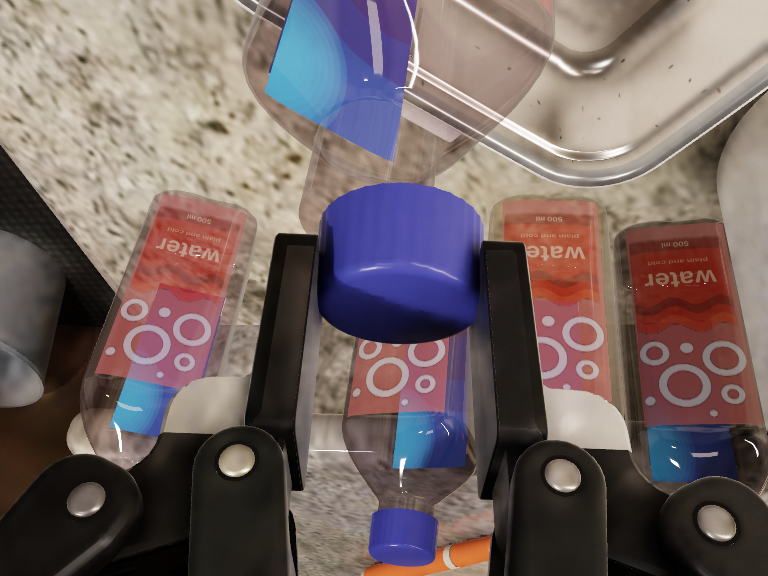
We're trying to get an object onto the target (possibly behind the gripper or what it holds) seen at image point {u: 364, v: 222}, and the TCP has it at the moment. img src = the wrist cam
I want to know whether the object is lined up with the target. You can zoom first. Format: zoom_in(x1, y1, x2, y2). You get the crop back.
zoom_in(180, 60, 590, 470)
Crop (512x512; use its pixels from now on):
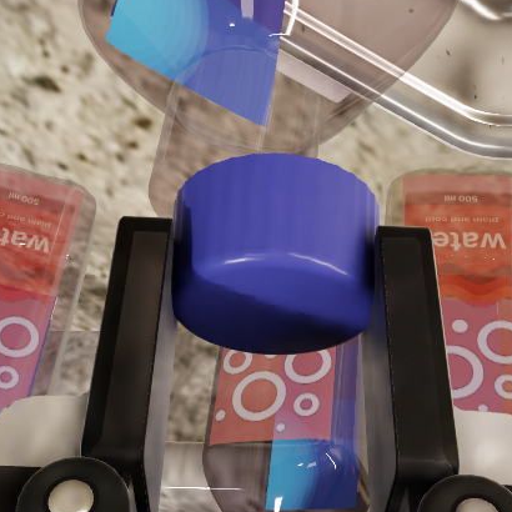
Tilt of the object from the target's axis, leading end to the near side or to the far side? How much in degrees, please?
near side, 6 deg
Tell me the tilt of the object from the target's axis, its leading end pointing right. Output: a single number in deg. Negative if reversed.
-4
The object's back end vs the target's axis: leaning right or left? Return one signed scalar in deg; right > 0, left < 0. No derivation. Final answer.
4
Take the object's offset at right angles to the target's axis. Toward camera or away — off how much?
2 mm toward the camera.
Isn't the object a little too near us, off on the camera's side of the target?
Yes
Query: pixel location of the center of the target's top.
(230, 203)
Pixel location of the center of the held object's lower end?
(276, 215)
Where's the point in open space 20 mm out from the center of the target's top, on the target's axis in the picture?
(213, 310)
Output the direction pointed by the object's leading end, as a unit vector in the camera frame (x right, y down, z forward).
[0.04, -0.87, 0.49]
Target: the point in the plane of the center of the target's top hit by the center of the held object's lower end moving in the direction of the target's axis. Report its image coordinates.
(278, 200)
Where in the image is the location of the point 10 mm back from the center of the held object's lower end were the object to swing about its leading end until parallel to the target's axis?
(269, 268)
